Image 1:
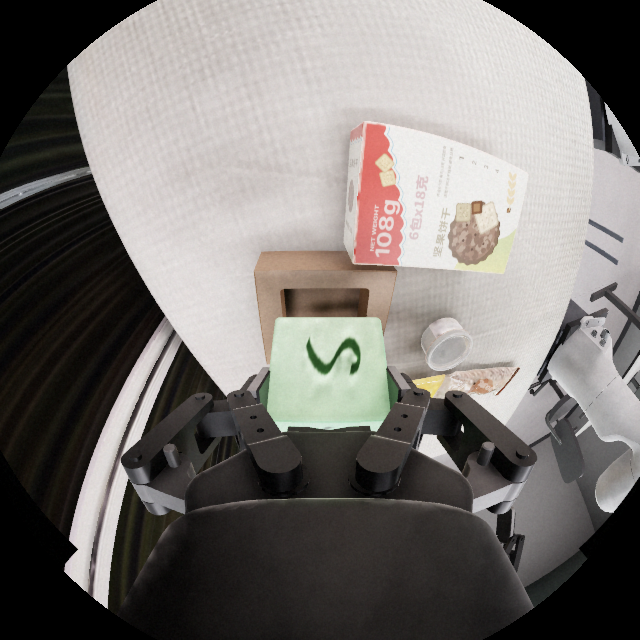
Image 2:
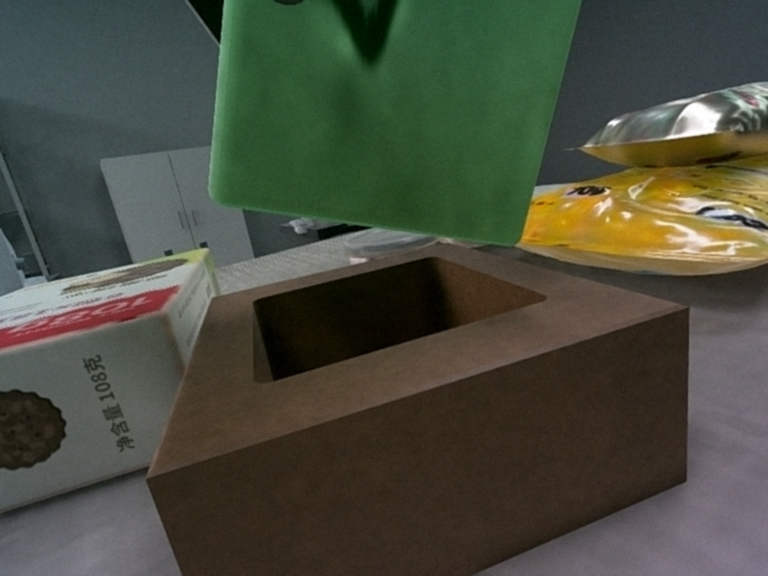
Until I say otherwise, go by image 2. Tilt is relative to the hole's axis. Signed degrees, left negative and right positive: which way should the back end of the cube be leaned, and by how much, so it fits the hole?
-20°
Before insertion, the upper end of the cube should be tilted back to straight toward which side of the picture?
Left
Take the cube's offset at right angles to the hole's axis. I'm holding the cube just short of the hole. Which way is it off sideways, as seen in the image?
Left.
